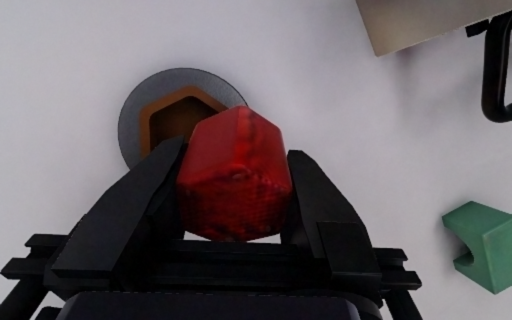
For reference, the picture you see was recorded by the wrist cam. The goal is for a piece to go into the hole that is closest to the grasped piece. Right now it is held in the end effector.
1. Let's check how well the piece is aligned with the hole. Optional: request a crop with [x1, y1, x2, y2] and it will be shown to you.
[100, 30, 360, 290]
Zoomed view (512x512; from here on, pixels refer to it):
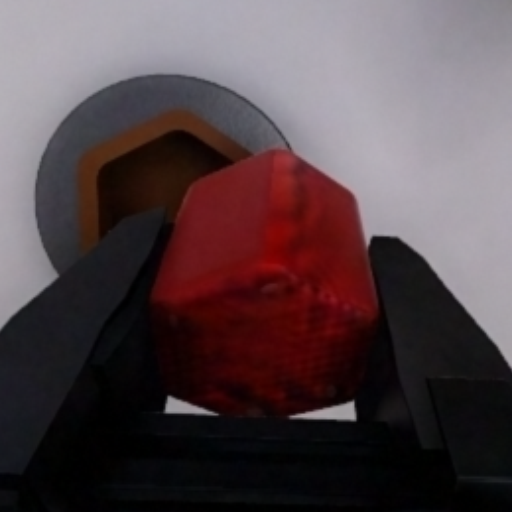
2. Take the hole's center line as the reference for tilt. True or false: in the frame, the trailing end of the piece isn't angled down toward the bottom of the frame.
False
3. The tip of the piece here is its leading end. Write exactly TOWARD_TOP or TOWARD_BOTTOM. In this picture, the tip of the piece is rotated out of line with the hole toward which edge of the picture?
TOWARD_TOP
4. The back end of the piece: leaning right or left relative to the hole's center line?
Left
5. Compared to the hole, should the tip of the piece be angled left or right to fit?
Left.
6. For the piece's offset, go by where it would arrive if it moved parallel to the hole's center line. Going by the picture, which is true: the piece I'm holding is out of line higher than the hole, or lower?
lower
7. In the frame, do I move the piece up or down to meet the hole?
up
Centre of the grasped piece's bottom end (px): (272, 227)
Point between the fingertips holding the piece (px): (267, 277)
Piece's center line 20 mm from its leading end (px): (267, 281)
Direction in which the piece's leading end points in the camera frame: [-0.01, -0.62, 0.79]
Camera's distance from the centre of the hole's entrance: 12.2 cm
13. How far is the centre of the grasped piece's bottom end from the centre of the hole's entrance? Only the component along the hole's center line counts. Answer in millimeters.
Hard to tell when looking along the axis: about 14 to 27 mm. A side view would help.
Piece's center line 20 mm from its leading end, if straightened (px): (280, 242)
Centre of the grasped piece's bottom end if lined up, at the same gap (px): (168, 222)
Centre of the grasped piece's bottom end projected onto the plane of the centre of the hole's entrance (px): (268, 219)
